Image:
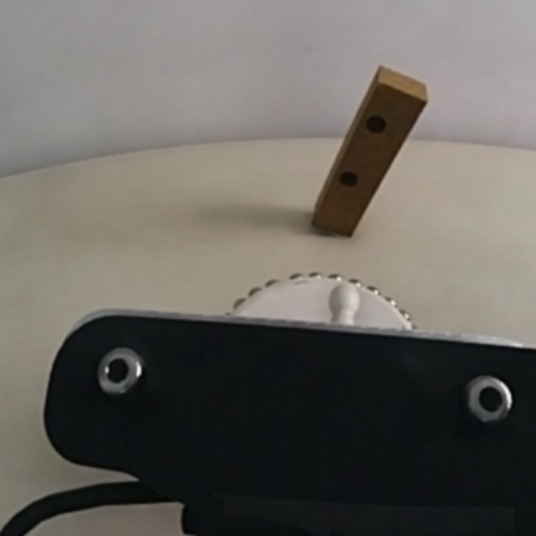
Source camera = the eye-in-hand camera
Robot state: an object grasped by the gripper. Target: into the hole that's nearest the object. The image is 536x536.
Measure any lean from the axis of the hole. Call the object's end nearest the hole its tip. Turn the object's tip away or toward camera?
away
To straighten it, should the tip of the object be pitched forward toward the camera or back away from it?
The tip should be pitched back away from the camera.
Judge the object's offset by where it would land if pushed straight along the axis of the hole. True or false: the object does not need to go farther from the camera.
False
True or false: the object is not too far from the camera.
True
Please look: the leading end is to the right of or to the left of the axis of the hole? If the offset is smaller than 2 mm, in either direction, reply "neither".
left
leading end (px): [345, 284]
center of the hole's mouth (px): [376, 124]
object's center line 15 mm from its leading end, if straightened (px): [342, 308]
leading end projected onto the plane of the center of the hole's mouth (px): [363, 117]
